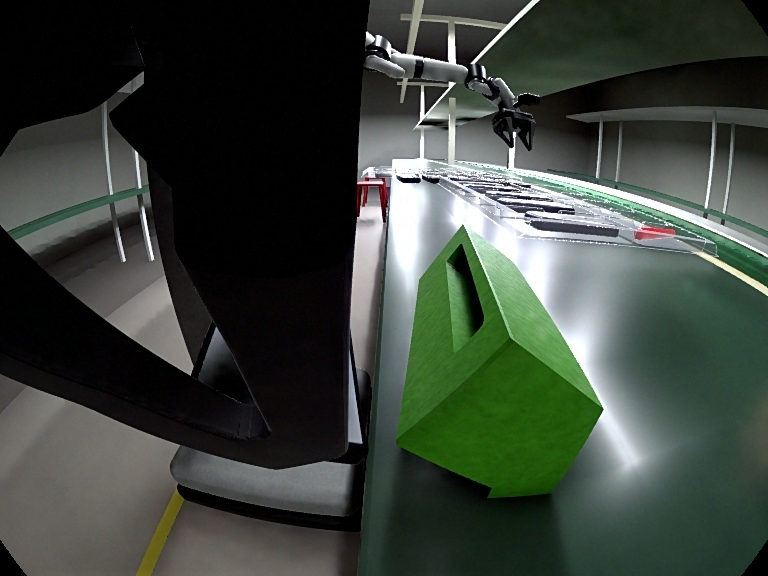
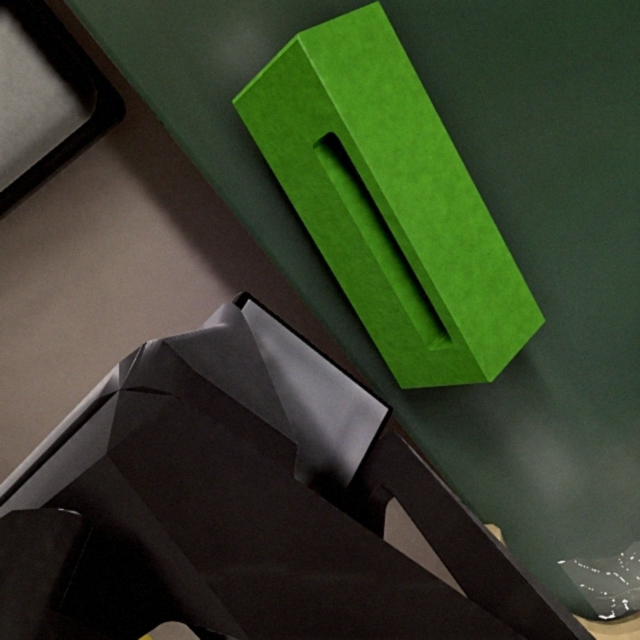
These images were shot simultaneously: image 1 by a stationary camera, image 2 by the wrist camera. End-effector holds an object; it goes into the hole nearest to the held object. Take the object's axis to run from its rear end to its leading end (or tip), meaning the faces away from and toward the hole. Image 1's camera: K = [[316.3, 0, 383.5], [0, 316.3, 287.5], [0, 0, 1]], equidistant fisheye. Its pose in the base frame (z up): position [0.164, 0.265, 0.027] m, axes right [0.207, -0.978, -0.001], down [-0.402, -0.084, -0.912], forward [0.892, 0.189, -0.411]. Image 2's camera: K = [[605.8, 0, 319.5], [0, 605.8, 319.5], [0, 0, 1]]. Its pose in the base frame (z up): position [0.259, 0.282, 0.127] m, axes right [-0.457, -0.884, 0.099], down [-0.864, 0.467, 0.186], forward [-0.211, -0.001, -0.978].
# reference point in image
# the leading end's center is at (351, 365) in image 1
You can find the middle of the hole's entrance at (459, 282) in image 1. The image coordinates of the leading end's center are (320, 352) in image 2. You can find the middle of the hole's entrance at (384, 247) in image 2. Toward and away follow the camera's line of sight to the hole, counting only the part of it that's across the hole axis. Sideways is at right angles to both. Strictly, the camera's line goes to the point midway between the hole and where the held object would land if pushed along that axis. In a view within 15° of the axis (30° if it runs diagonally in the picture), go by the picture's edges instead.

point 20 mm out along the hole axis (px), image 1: (395, 236)
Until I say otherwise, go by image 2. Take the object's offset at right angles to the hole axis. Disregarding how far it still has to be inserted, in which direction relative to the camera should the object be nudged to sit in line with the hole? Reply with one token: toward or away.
toward
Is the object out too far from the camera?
Yes
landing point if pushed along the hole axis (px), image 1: (391, 389)
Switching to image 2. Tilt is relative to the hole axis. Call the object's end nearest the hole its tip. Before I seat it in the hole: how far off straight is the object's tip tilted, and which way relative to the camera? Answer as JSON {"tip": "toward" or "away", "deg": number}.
{"tip": "toward", "deg": 10}
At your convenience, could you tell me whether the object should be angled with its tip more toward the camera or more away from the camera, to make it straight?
Away
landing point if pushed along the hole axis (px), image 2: (349, 327)
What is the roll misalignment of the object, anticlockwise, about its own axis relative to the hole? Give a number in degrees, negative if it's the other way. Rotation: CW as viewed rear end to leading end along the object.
1
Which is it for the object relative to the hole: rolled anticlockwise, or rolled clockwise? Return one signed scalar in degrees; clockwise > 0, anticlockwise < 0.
-1
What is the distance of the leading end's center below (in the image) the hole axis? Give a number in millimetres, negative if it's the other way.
9.8
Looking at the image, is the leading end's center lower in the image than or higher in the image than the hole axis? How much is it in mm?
lower, 9.8 mm
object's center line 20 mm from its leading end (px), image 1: (269, 342)
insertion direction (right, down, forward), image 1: [0.82, 0.56, 0.11]
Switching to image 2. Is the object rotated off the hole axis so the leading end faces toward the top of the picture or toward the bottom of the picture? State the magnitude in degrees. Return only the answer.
up, 19°
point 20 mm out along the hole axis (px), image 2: (324, 293)
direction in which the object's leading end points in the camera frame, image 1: [0.87, 0.32, 0.38]
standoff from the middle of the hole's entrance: 11.8 mm
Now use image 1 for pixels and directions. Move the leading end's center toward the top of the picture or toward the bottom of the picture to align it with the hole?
up
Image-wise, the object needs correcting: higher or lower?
Higher
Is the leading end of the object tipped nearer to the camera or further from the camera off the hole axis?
further
